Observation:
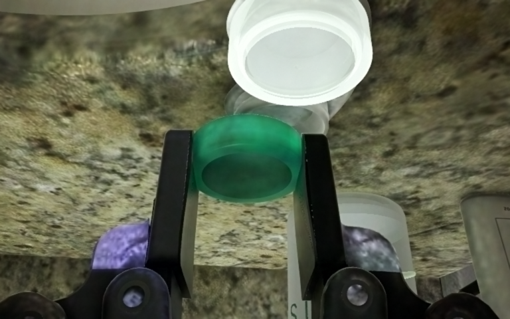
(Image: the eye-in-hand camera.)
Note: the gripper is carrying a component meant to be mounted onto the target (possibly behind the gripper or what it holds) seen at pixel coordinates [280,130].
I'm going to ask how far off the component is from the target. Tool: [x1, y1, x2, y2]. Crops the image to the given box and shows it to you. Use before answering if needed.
[140, 20, 400, 280]
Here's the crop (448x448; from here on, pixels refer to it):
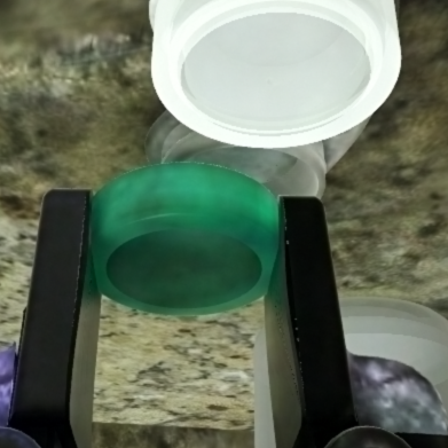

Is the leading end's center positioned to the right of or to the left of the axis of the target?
left

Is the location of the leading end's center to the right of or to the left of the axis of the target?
left

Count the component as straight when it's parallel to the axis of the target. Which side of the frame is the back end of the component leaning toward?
Right

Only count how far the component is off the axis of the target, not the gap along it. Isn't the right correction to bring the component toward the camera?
No

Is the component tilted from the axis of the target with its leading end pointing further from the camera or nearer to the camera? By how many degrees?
6 degrees further

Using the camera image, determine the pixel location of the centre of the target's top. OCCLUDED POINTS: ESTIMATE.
[242, 190]

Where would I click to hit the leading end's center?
[184, 222]

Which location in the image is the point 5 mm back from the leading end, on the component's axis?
[184, 249]

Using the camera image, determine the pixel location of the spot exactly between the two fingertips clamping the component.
[184, 227]

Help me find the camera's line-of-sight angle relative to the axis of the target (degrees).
59

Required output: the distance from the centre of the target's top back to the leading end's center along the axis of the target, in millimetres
7

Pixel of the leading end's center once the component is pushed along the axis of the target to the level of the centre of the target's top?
[185, 187]

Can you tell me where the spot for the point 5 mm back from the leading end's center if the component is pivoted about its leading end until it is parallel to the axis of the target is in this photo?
[183, 250]
